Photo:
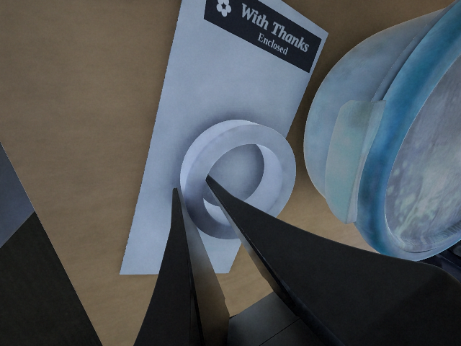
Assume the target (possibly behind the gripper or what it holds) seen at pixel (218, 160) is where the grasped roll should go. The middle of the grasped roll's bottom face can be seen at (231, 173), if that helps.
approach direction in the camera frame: [-0.33, -0.37, 0.87]
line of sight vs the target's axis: 24.7 degrees
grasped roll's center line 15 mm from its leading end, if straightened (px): (239, 181)
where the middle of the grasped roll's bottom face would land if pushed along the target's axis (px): (227, 169)
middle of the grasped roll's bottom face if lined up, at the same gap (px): (221, 164)
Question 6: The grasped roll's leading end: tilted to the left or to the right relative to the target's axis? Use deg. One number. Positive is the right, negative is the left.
-1.1
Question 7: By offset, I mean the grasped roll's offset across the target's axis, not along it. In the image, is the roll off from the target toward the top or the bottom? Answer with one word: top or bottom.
bottom
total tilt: 1.1 degrees
